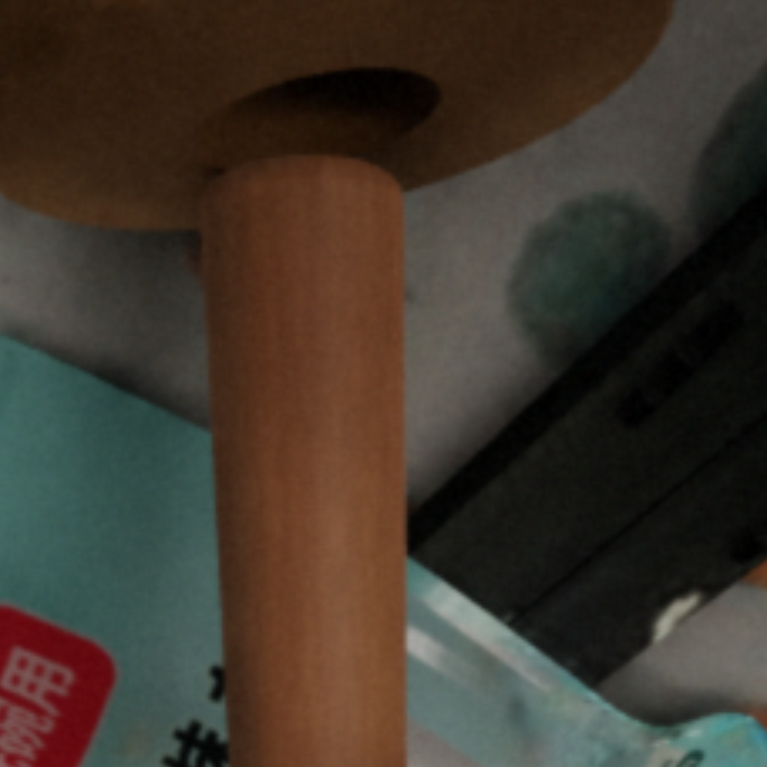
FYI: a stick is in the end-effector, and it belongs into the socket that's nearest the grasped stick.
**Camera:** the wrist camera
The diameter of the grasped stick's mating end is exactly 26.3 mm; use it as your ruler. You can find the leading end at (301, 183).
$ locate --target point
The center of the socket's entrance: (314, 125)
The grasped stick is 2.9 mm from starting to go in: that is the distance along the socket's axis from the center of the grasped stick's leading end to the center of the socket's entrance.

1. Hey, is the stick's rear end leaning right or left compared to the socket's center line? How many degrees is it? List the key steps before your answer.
Leading end at (301, 183)
50 mm back along its center line: (312, 584)
If it were straight, that would be at (358, 579)
The difference has a component of 46.0 px left
At about 7.01 px/mm, that's 46.0 / 7.01 = 6.6 mm
Its rear end leans asin(6.6 / 50) = 8° that way, so its leading end points right
Answer: Left, 8°
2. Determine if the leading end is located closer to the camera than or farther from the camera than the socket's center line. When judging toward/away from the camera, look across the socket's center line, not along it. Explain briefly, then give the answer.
Leading end at (301, 183), socket at (314, 125)
Gap along the axis ≈ 2.9 mm
Pushed straight in, it lands at (297, 157)
Its miss has a component of 27.4 px farther from the camera
Scale that way ≈ 2.78 px/mm
Offset = 27.4 / 2.78 = 9.9 mm
Answer: Farther
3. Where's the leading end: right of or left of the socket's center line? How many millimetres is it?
Left, 2.6 mm
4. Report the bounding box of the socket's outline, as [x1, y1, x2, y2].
[191, 67, 440, 171]
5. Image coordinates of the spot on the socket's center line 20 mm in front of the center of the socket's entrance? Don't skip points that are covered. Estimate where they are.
(340, 313)
